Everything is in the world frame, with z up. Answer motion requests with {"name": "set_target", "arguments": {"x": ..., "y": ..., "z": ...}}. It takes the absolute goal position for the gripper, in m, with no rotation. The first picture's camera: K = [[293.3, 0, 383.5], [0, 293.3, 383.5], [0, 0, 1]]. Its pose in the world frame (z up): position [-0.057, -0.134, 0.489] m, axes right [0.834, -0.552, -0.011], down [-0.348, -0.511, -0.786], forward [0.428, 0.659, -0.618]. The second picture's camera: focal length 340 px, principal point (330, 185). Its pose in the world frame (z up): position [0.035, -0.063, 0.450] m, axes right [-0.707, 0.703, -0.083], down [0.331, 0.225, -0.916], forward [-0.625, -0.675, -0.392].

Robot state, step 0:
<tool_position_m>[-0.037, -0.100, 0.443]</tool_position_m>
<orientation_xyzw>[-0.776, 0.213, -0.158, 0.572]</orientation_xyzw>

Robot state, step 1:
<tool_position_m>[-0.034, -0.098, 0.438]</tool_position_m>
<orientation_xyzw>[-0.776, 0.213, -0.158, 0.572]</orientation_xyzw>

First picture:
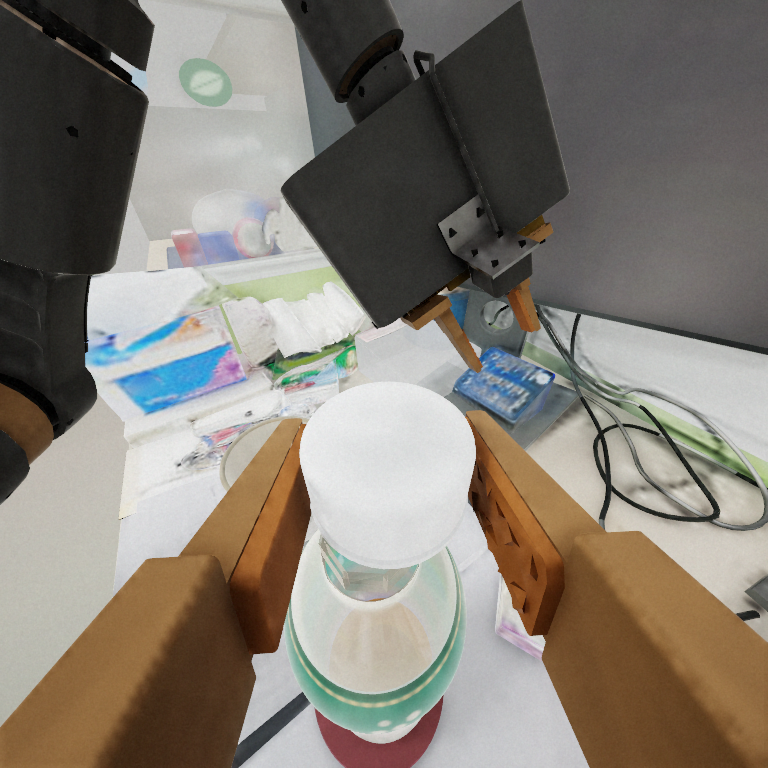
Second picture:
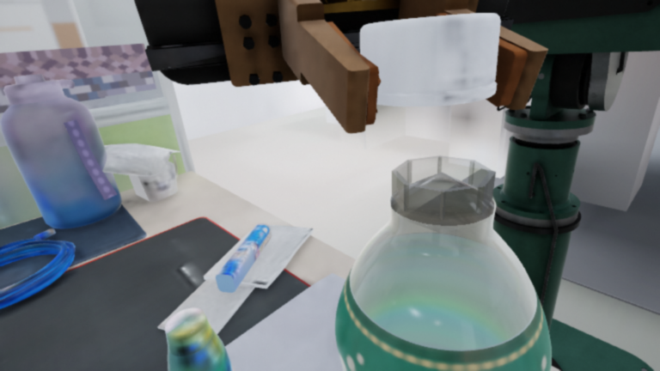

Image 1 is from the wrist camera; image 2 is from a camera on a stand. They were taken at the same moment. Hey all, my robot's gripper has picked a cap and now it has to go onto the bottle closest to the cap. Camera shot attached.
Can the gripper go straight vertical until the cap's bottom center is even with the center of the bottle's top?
{"name": "set_target", "arguments": {"x": -0.034, "y": -0.098, "z": 0.418}}
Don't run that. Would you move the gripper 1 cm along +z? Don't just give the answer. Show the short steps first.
Now at [-0.034, -0.098, 0.438]
Move by [0.000, 0.000, 0.010]
x: -0.034 + 0.000 = -0.034
y: -0.098 + 0.000 = -0.098
z: 0.438 + 0.010 = 0.448
Final answer: {"name": "set_target", "arguments": {"x": -0.034, "y": -0.098, "z": 0.448}}
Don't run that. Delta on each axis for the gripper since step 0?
[0.003, 0.002, -0.005]
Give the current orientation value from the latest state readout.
[-0.776, 0.213, -0.158, 0.572]
